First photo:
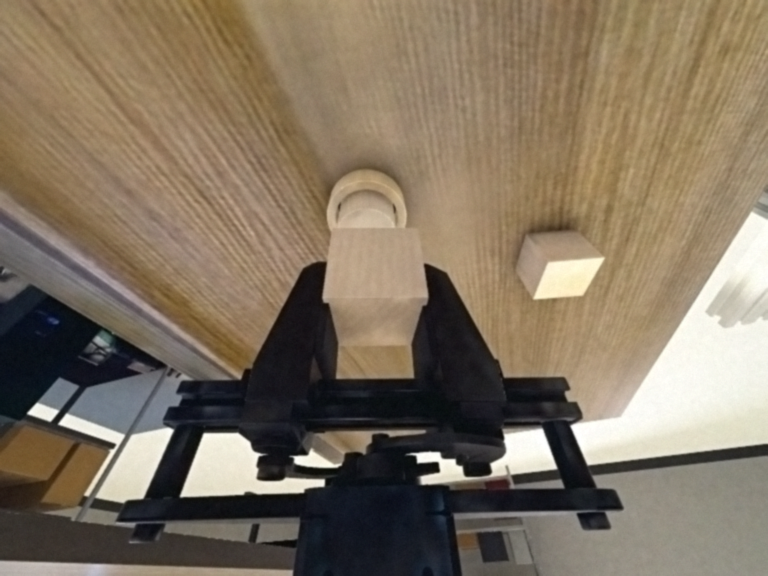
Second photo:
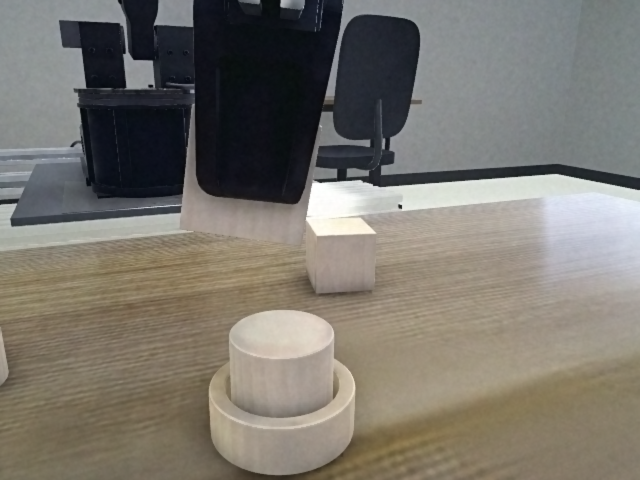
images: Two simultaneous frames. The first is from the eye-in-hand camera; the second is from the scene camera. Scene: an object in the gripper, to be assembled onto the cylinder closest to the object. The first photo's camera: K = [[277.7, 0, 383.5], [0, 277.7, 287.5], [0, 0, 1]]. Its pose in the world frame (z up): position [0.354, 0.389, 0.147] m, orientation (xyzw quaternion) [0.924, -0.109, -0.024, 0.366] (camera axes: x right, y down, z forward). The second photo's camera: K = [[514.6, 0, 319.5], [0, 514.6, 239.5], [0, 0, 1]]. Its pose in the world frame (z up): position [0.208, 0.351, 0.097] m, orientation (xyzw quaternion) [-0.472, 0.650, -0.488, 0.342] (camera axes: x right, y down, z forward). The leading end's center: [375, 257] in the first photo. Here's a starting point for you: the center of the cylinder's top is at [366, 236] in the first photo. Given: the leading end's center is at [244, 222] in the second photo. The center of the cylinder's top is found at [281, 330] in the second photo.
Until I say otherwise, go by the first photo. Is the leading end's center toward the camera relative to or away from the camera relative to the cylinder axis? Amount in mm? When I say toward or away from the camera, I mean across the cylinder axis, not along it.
9.9 mm toward
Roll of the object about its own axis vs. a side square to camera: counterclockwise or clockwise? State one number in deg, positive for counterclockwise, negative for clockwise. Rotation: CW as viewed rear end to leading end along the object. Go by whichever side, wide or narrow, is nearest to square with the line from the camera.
-0.1
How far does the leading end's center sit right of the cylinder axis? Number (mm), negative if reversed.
3.8
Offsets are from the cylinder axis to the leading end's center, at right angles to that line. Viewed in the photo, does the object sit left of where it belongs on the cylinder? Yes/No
No
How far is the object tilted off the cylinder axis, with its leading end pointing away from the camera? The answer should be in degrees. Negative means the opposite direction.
-9.1
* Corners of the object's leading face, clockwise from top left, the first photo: [331, 227], [418, 227], [410, 282], [340, 282]
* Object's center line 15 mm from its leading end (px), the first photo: [375, 289]
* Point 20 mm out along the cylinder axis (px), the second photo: [281, 263]
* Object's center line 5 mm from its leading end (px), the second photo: [246, 204]
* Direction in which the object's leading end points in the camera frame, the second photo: [-0.17, 0.94, 0.28]
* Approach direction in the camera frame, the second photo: [-0.02, 0.96, 0.29]
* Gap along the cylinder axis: 30.3 mm
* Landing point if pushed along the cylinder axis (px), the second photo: [247, 325]
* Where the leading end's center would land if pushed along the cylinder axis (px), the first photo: [374, 218]
